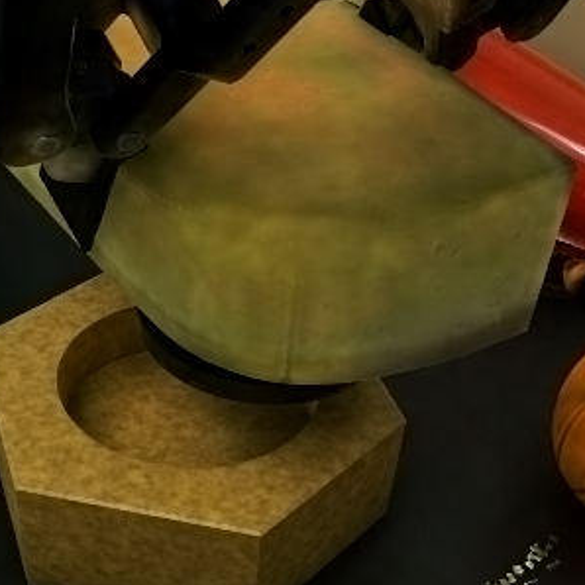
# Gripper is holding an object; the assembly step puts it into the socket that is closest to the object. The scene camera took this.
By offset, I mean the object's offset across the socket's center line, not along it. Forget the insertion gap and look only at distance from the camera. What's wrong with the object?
Too far from the camera.
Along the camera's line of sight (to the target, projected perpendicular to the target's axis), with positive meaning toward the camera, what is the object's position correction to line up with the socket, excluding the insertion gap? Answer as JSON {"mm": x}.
{"mm": 10.5}
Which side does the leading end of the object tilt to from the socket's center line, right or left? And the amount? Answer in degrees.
right, 1°
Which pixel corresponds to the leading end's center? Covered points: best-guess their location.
(264,321)
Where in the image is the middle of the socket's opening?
(190,377)
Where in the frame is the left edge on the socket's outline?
(57,368)
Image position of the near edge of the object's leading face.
(262,405)
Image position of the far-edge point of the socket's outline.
(197,301)
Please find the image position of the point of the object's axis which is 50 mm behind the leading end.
(276,155)
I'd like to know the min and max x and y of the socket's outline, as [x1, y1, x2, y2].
[56, 300, 318, 468]
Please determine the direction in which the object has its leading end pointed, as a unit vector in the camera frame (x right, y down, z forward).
[-0.12, 0.67, 0.74]
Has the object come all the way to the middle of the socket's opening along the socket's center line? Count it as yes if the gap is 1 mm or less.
no
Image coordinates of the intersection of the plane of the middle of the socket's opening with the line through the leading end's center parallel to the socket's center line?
(260,359)
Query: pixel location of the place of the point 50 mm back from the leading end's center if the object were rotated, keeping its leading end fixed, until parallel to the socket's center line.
(278,153)
